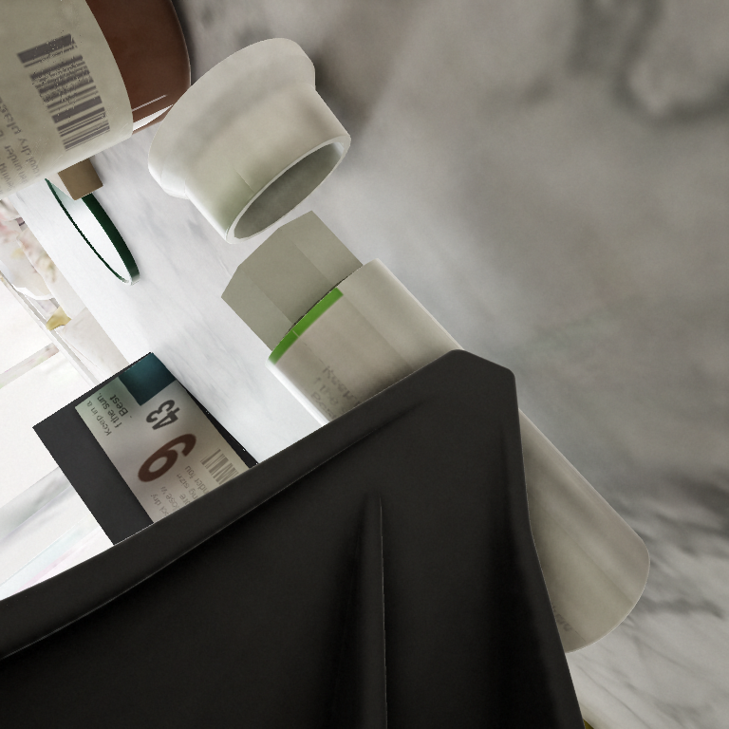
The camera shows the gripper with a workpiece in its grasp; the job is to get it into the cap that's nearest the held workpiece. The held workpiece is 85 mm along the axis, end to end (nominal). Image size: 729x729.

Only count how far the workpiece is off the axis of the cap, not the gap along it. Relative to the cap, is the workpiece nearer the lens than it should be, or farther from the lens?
Farther
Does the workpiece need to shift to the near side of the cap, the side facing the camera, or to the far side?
near
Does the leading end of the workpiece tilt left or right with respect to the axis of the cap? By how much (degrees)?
Left, 4°
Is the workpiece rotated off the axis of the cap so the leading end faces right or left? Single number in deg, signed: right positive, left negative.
-4
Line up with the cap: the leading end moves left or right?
Right
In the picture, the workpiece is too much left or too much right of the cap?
Too much left
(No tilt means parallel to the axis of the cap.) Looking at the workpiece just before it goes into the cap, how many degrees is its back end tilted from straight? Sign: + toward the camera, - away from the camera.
+5°
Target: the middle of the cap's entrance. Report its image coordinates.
[289, 192]
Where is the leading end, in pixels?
[270, 257]
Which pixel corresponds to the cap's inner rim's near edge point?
[280, 174]
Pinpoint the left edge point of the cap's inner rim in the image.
[235, 237]
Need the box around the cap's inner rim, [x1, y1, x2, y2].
[233, 142, 344, 238]
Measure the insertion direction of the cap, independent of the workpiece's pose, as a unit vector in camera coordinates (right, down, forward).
[-0.63, -0.77, -0.09]
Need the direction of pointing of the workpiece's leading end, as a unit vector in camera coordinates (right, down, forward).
[-0.68, -0.73, -0.01]
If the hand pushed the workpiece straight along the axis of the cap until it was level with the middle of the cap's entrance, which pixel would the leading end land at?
[248, 230]
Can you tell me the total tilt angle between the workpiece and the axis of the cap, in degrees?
6°
